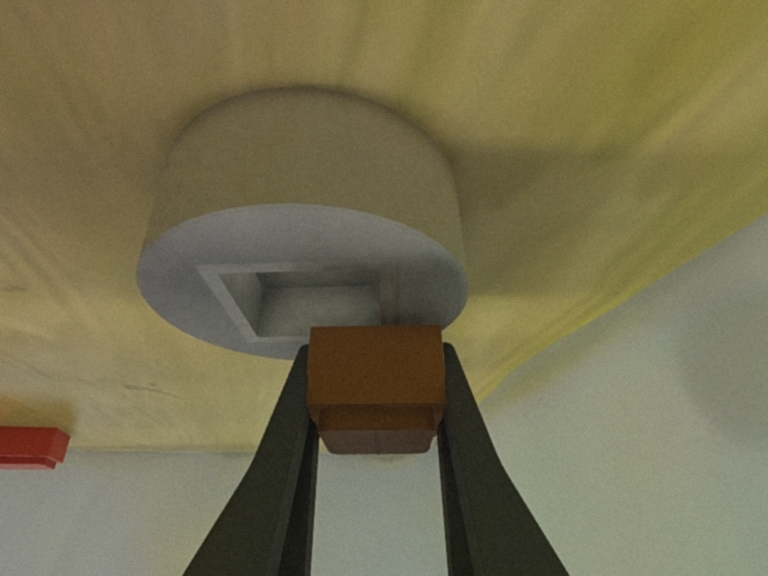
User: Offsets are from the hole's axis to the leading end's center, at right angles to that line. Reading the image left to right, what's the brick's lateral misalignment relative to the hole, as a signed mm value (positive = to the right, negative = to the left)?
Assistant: +16.9 mm
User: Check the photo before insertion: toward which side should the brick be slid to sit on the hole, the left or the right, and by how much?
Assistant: The left, 16.9 mm
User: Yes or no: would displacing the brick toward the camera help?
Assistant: Yes
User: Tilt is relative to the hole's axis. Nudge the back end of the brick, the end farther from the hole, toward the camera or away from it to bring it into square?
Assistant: Away from it
